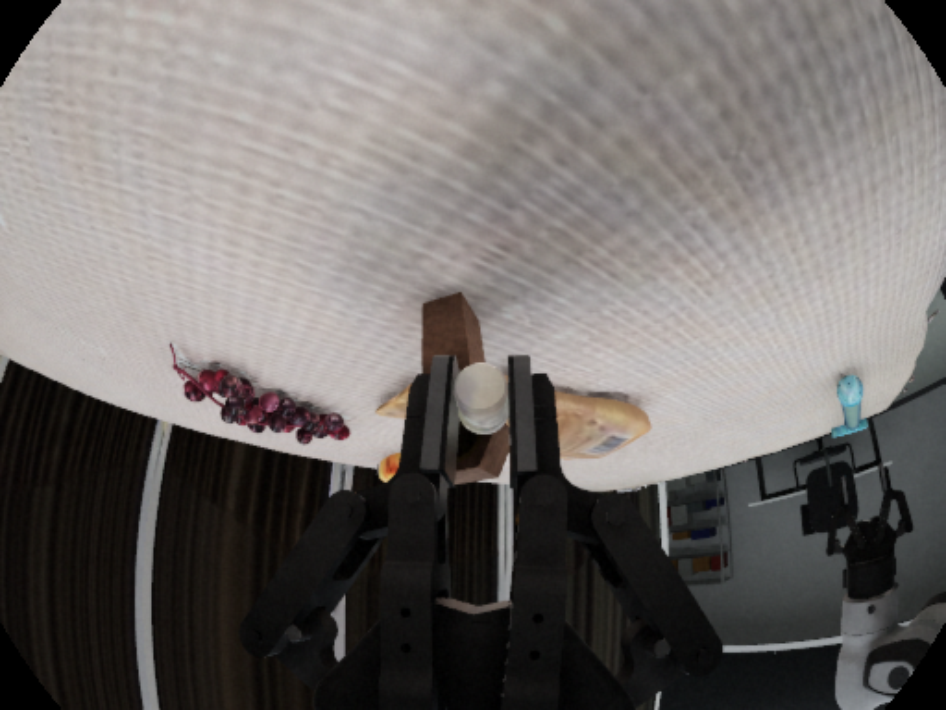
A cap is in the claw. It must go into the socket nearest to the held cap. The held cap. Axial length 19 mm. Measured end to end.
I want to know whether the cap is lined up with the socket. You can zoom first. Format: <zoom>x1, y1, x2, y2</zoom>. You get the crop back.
<zoom>380, 310, 590, 520</zoom>
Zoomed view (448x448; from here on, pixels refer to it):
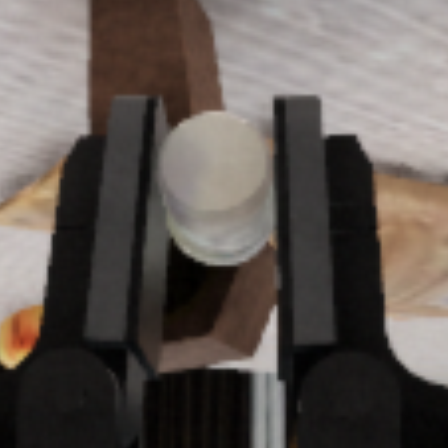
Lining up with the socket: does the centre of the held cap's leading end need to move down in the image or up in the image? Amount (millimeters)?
Down, 4.1 mm
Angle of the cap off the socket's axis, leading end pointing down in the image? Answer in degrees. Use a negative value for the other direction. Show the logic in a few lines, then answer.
Leading end at [221, 213]
10 mm back along its center line: [217, 186]
If it were straight, that would be at [200, 192]
The difference has a component of 4.6 px up in the image
At about 6.32 px/mm, that's 4.6 / 6.32 = 0.7 mm
Its tail end leans asin(0.7 / 10) = 4° that way, so its leading end points down in the image
Final answer: 4
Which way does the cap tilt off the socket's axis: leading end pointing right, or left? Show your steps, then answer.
Leading end at [221, 213]
10 mm back along its center line: [217, 186]
If it were straight, that would be at [200, 192]
The difference has a component of 16.4 px right
At about 6.47 px/mm, that's 16.4 / 6.47 = 2.5 mm
Its tail end leans asin(2.5 / 10) = 14° that way, so its leading end points left
Final answer: Left
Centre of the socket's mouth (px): [149, 252]
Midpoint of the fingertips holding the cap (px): [219, 166]
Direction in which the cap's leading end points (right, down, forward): [0.08, 0.52, 0.85]
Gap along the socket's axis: 4.4 mm
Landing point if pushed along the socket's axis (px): [229, 221]
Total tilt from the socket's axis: 15°
